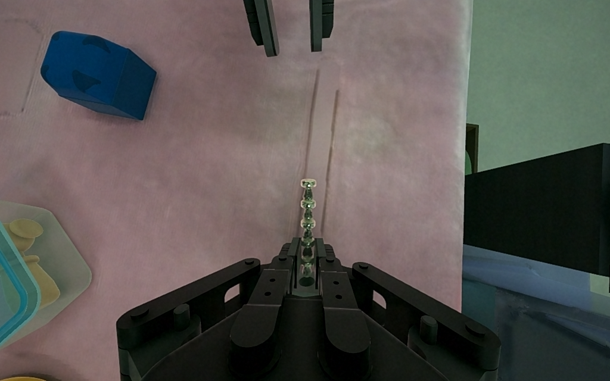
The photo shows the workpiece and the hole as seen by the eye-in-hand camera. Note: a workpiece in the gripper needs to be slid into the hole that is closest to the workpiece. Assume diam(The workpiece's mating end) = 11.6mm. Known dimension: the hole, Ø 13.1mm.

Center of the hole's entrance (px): [306, 281]
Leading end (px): [306, 275]
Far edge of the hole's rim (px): [306, 276]
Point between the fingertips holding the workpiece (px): [307, 252]
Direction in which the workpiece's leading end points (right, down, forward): [-0.01, 0.98, 0.21]
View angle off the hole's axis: 55°
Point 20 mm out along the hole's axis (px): [304, 258]
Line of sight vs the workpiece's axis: 53°
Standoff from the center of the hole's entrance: 2.2 mm
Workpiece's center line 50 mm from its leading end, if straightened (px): [302, 217]
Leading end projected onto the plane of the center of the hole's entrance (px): [307, 277]
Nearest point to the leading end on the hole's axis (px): [306, 278]
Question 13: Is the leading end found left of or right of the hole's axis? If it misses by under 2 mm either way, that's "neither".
neither
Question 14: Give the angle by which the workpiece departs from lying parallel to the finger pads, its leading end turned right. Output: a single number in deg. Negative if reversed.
0
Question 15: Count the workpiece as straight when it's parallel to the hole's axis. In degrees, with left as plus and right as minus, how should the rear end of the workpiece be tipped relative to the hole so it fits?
+5°
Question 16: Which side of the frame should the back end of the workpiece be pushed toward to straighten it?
Left
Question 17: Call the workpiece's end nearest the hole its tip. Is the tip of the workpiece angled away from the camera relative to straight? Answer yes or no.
yes
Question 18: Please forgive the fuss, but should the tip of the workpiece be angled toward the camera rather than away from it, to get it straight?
Yes
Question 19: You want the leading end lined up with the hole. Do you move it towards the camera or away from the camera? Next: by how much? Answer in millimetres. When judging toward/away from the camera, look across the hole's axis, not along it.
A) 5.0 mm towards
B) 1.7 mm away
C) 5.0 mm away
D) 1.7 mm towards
A
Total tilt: 6°
